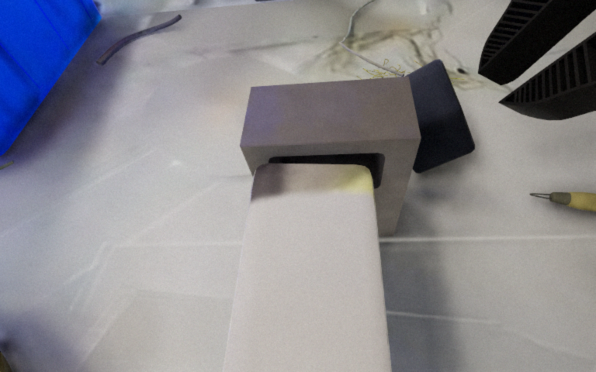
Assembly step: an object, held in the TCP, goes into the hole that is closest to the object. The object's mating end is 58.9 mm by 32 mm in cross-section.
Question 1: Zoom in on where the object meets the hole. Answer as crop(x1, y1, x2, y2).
crop(140, 70, 440, 370)
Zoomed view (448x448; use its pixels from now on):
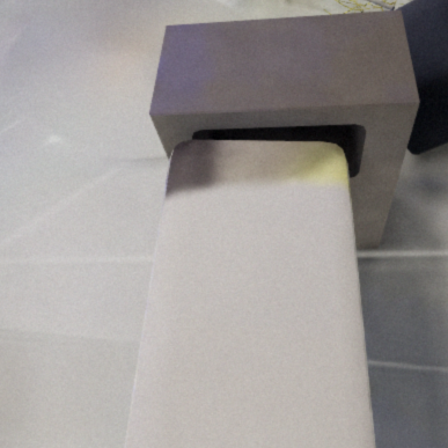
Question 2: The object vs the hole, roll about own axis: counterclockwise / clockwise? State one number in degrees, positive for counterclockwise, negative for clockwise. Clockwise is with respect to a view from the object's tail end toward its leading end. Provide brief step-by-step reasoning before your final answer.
Across its leading end, its midline runs from [184, 160] to [332, 164]
Matched to the hole, that would run from [186, 165] to [332, 160]
So it's rolled about 6° clockwise
So: -6
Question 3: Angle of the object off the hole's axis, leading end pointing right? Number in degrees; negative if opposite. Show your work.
Leading end at [258, 162]
50 mm back along its center line: [254, 299]
If it were straight, that would be at [253, 299]
The difference has a component of 1.3 px right
At about 3.33 px/mm, that's 1.3 / 3.33 = 0.4 mm
Its tail end leans asin(0.4 / 50) = 0° that way
So: 0
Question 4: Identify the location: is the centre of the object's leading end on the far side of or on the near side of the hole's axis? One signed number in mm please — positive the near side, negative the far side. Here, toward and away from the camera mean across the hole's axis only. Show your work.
Leading end at [258, 162], hole at [278, 155]
Gap along the axis ≈ 5.5 mm
Pushed straight in, it lands at [258, 150]
Its miss has a component of 5.3 px to the near side
Scale that way ≈ 1.59 px/mm
Offset = 5.3 / 1.59 = 3.3 mm
So: 3.3
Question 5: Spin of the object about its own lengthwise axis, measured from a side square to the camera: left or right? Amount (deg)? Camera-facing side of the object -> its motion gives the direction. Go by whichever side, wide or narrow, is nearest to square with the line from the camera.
0°
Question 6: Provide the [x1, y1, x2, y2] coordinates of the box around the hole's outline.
[189, 123, 367, 181]
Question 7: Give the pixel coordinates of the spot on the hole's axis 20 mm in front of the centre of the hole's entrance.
[278, 202]
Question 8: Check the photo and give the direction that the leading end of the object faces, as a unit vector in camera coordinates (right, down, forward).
[0.04, -0.83, 0.55]
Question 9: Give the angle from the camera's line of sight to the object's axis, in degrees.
55
